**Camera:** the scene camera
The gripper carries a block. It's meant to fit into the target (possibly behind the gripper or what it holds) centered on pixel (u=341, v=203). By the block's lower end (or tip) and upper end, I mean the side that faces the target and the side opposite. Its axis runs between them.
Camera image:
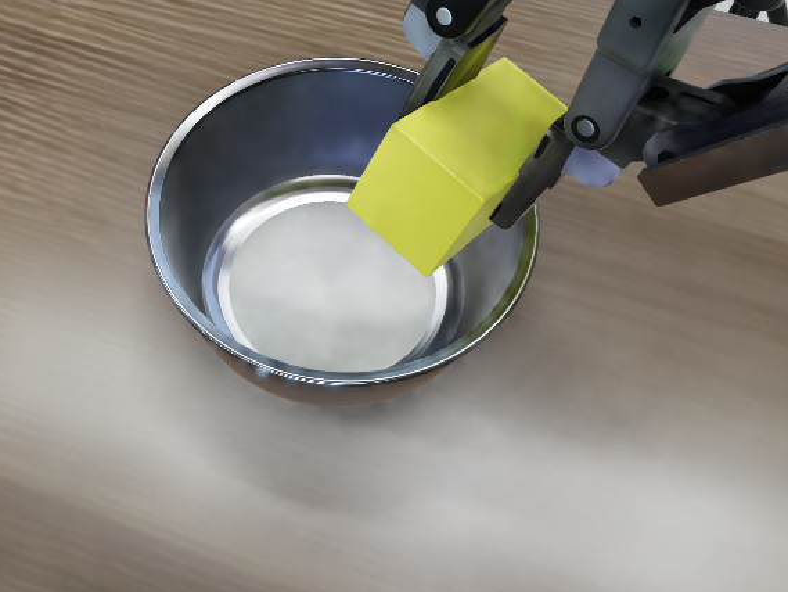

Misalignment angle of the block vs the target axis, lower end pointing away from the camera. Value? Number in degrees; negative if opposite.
-14

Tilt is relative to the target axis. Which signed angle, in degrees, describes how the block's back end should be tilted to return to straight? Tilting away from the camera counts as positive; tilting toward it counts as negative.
-14°

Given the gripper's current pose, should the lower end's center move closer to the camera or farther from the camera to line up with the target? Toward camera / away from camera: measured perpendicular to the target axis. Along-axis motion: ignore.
Farther

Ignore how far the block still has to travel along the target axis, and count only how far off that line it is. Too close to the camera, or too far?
Too close.

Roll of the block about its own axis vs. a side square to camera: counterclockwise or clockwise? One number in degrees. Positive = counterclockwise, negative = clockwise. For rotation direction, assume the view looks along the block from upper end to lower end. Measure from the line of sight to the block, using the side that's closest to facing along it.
-11

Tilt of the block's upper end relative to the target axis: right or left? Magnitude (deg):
Right, 18 degrees

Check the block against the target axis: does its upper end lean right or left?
Right

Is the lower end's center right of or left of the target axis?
Right

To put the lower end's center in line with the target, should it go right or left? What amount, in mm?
Left, 27.9 mm
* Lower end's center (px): [440, 199]
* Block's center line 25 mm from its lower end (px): [487, 134]
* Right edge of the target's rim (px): [532, 235]
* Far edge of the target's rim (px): [371, 65]
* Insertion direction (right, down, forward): [0.02, 0.48, 0.88]
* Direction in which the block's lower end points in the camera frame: [-0.33, 0.59, 0.74]
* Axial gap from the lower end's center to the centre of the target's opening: 15.5 mm
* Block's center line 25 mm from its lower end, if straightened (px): [456, 142]
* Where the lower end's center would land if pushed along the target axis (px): [432, 230]
